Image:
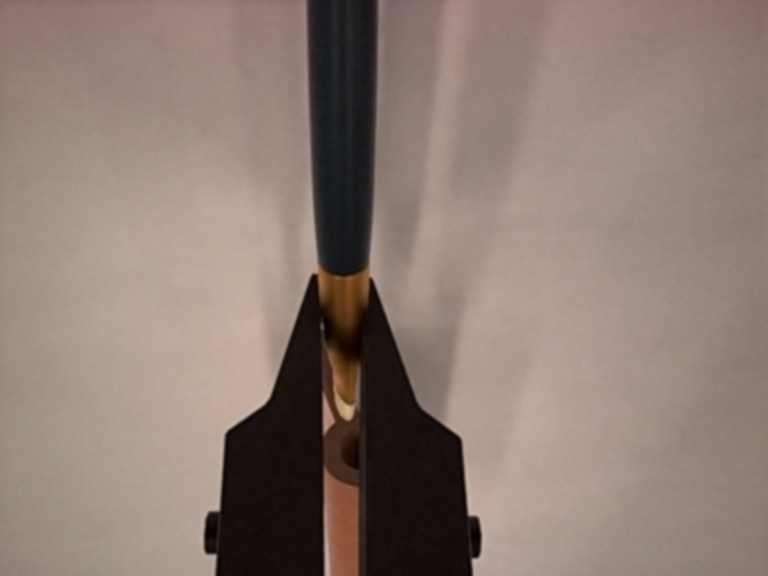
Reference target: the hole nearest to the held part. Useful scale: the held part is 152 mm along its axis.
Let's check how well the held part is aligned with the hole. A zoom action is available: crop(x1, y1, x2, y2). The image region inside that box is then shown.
crop(250, 300, 450, 500)
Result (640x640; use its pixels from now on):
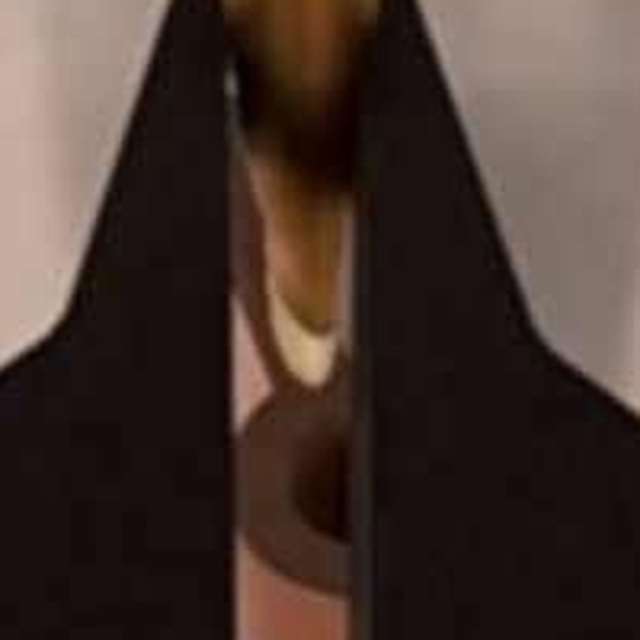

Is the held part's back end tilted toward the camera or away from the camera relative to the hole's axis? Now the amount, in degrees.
Toward, 1°

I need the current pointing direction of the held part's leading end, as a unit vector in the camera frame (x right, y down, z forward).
[-0.03, 0.61, 0.79]

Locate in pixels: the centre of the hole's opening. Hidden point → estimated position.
(360, 476)

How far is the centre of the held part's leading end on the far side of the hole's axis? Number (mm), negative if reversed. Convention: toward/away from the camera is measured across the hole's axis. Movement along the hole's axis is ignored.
4.2

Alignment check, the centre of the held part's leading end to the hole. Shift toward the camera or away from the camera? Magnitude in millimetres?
Toward, 4.2 mm

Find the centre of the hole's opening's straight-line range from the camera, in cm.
16.3 cm

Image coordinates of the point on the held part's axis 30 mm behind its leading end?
(300, 51)

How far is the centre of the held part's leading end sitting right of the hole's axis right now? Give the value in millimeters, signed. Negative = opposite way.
-3.2

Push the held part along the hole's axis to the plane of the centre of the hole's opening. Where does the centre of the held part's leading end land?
(303, 414)

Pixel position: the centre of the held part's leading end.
(301, 365)

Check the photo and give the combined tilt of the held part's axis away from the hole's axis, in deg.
2°

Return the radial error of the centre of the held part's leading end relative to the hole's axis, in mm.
5.2 mm
